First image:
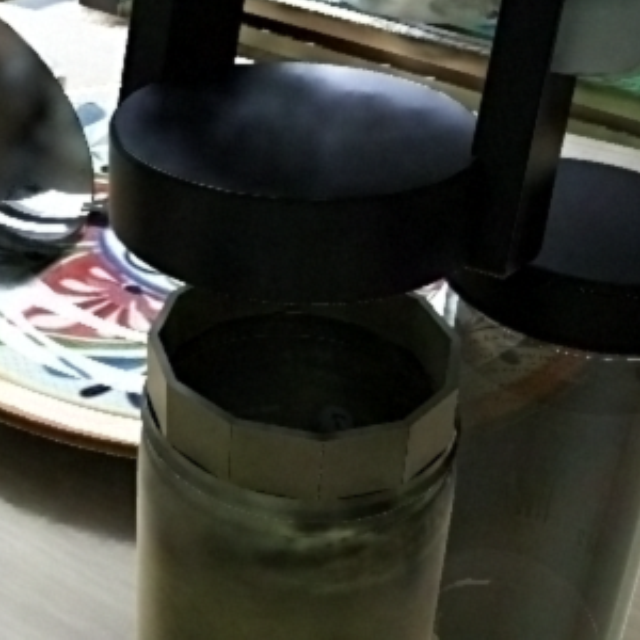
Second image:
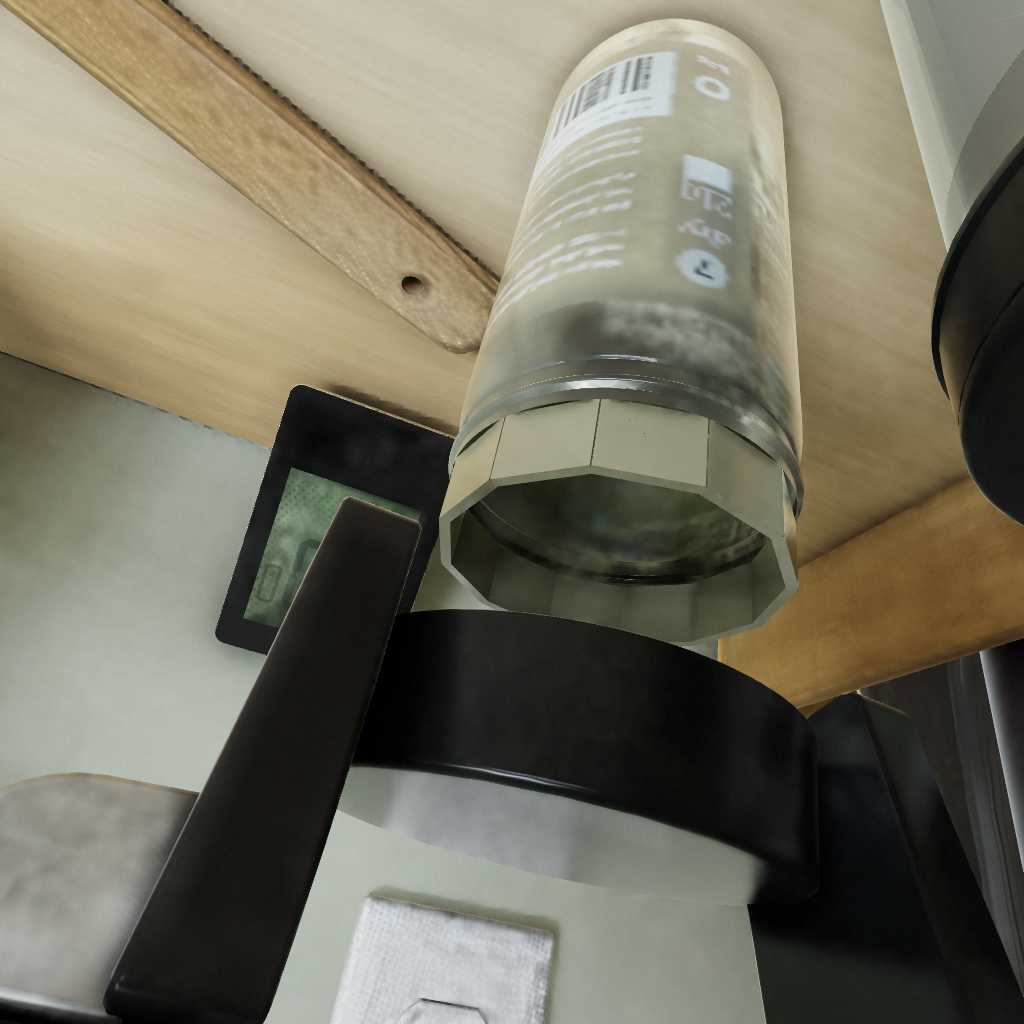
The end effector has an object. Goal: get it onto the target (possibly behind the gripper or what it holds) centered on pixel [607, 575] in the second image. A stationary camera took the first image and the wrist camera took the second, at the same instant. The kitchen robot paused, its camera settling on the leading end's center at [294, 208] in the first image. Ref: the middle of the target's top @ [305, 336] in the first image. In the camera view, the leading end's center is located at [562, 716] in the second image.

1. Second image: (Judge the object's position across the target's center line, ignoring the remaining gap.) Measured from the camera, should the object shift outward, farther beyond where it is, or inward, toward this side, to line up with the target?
Outward
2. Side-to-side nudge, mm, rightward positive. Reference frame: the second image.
3.0 mm
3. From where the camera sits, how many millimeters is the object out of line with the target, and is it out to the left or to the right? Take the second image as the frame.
3.0 mm, to the left
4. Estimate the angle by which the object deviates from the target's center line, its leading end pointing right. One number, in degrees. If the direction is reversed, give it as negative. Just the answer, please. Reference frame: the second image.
1
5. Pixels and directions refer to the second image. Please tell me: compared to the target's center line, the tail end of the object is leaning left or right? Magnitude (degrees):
left, 1 degree
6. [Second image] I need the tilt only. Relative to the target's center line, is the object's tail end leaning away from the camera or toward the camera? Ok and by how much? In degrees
toward, 1 degree
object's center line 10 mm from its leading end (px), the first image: [297, 141]
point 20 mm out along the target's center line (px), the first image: [315, 212]
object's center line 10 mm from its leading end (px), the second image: [546, 812]
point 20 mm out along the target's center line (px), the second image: [588, 732]
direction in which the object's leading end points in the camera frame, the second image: [0.21, -0.81, 0.55]
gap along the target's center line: 19.3 mm
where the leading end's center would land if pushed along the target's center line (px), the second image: [584, 564]
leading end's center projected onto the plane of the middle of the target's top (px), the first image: [285, 327]
